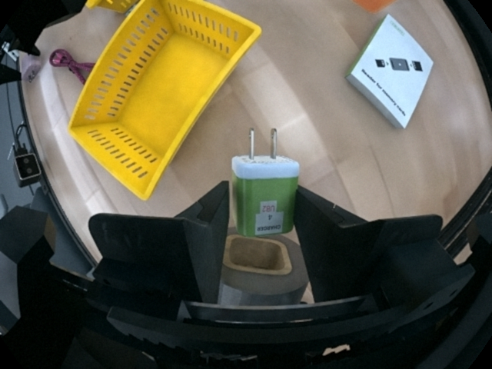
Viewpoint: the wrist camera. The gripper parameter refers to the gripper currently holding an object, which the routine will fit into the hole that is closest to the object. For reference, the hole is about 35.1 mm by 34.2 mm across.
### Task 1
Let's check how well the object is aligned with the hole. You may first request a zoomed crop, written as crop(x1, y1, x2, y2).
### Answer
crop(160, 100, 360, 300)
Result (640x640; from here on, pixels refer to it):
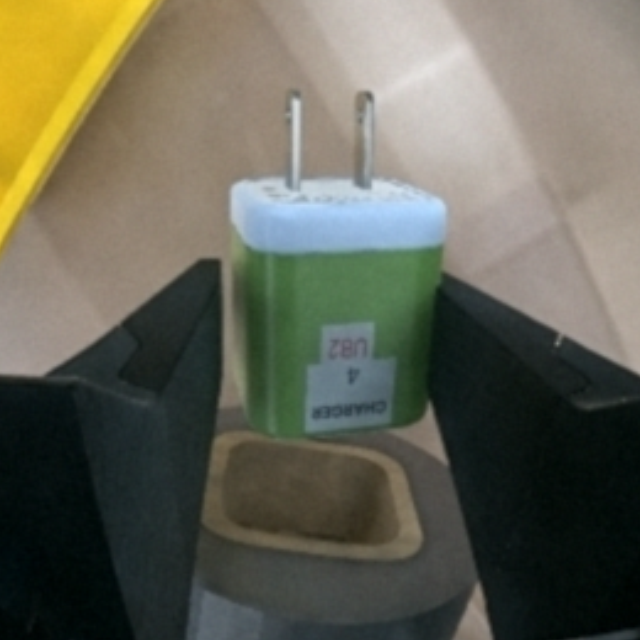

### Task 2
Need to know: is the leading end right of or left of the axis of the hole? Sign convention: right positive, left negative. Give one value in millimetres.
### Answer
-0.7

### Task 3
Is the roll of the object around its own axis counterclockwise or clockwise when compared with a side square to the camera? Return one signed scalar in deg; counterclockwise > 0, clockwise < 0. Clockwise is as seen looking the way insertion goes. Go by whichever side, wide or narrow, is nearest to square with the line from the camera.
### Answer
16
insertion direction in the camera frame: [-0.16, 0.96, 0.23]

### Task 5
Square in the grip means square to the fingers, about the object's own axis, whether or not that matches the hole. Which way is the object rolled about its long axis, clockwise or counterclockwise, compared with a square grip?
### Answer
counterclockwise

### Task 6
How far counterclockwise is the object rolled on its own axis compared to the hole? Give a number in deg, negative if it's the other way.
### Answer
13

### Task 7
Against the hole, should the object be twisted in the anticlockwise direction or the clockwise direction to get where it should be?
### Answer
clockwise
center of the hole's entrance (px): (309, 488)
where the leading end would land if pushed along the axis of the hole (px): (306, 489)

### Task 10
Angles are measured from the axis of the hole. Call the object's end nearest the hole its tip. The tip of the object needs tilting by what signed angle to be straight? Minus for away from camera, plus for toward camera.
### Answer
+4°

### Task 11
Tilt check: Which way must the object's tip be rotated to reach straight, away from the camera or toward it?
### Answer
The tip must be rotated 4° toward the camera.
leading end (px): (326, 398)
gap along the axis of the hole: 20.6 mm
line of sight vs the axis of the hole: 58 degrees
